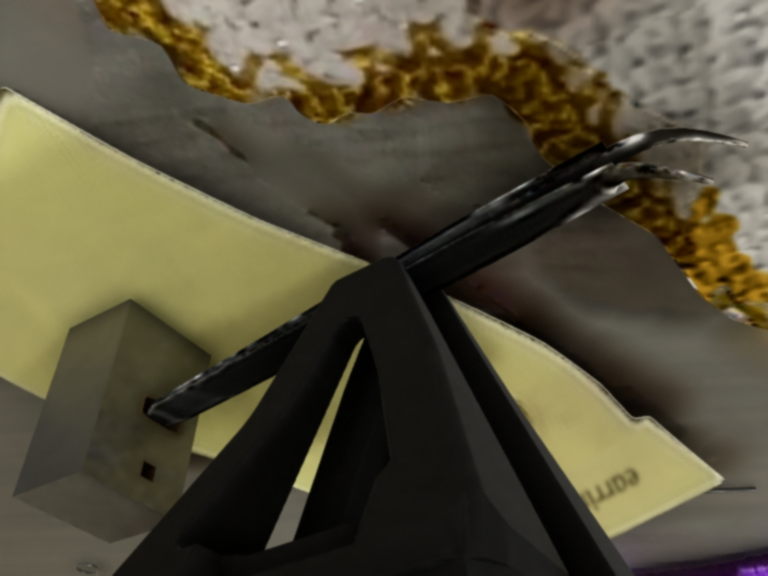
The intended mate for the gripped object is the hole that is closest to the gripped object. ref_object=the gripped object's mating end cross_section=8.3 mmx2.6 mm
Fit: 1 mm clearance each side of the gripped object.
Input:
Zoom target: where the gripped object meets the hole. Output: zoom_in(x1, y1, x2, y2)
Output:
zoom_in(20, 300, 220, 500)
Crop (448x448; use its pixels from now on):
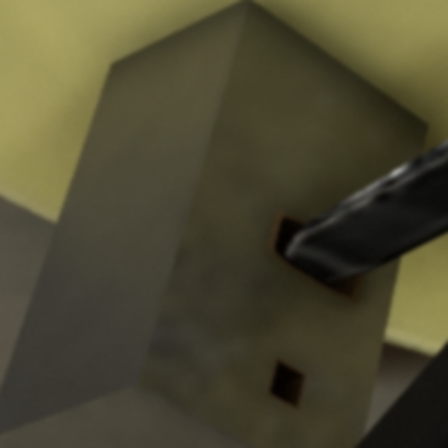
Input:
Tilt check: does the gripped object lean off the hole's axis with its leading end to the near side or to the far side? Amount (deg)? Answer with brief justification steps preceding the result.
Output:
Leading end at [309, 263]
10 mm back along its center line: [386, 221]
If it were straight, that would be at [384, 233]
The difference has a component of 7.5 px to the far side
At about 7.43 px/mm, that's 7.5 / 7.43 = 1.0 mm
Its rear end leans asin(1.0 / 10) = 6° that way, so its leading end points to the near side
Answer: 6° to the near side
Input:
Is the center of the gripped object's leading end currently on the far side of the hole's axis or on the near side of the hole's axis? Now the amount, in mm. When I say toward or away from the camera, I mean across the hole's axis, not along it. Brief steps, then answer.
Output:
Leading end at [309, 263], hole at [317, 257]
Gap along the axis ≈ 3.1 mm
Pushed straight in, it lands at [286, 271]
Its miss has a component of 34.2 px to the near side
Scale that way ≈ 7.54 px/mm
Offset = 34.2 / 7.54 = 4.5 mm
Answer: 4.5 mm to the near side
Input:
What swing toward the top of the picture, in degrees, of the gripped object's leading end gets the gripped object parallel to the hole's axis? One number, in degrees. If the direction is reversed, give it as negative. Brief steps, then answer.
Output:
Leading end at [309, 263]
10 mm back along its center line: [386, 221]
If it were straight, that would be at [384, 233]
The difference has a component of 11.0 px toward the top of the picture
At about 10.77 px/mm, that's 11.0 / 10.77 = 1.0 mm
Its rear end leans asin(1.0 / 10) = 6° that way, so its leading end points toward the bottom of the picture
Answer: +6
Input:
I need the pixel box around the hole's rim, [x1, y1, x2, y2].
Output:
[274, 216, 358, 296]
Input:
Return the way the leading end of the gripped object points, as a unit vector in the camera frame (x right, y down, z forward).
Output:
[-0.81, 0.44, 0.38]
